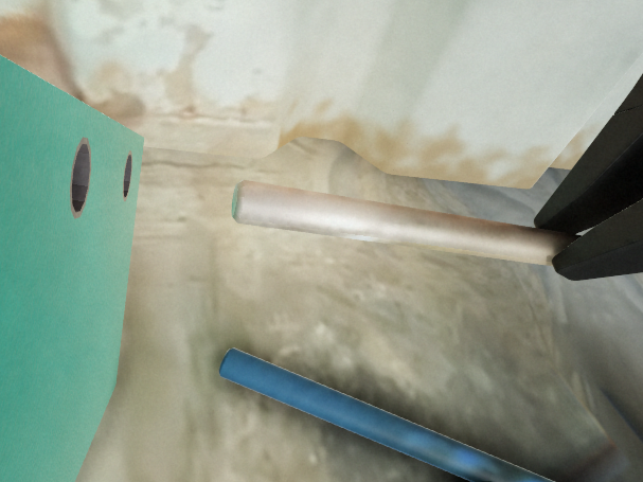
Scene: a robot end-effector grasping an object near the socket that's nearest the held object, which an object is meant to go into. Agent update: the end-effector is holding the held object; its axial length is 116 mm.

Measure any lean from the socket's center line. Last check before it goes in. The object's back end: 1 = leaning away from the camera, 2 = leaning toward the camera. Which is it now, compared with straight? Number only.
1
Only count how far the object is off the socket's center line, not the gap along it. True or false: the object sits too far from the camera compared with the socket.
True
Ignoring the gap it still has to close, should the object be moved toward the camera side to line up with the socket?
Yes
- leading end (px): (234, 200)
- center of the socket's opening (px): (81, 178)
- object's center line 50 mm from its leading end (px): (428, 229)
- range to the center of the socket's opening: 11.0 cm
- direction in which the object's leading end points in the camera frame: [-0.94, -0.12, -0.32]
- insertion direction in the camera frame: [-0.96, -0.13, -0.24]
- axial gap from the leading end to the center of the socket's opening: 30.3 mm
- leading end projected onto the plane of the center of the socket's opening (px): (89, 178)
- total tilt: 4°
